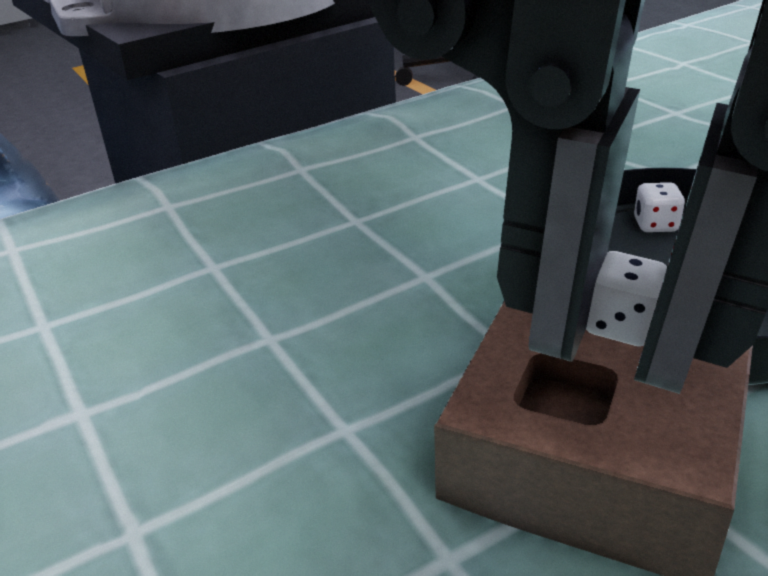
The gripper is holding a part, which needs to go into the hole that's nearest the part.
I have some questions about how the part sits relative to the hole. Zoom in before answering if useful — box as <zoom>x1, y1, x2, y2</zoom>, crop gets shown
<zoom>428, 230, 768, 570</zoom>
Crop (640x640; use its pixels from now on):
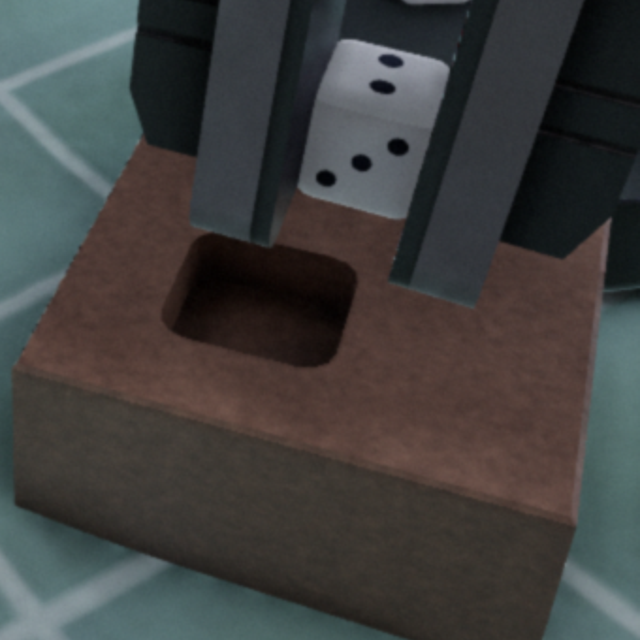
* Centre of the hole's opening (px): [260, 295]
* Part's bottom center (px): [359, 179]
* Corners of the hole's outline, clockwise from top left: [199, 226], [364, 263], [329, 375], [152, 329]
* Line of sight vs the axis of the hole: 49 degrees
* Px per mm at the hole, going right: 10.2
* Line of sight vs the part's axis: 55 degrees
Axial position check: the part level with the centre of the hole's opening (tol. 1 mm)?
No
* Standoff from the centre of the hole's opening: 19.3 mm
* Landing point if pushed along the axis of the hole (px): [335, 338]
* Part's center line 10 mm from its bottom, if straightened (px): [373, 87]
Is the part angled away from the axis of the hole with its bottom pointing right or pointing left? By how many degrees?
Left, 5 degrees
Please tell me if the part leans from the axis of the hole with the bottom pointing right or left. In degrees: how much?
Left, 5 degrees
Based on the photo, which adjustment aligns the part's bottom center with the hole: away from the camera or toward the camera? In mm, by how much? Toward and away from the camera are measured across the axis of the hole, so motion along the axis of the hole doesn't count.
Away, 4.5 mm
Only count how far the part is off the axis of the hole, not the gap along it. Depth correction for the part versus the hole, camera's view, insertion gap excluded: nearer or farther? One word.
farther
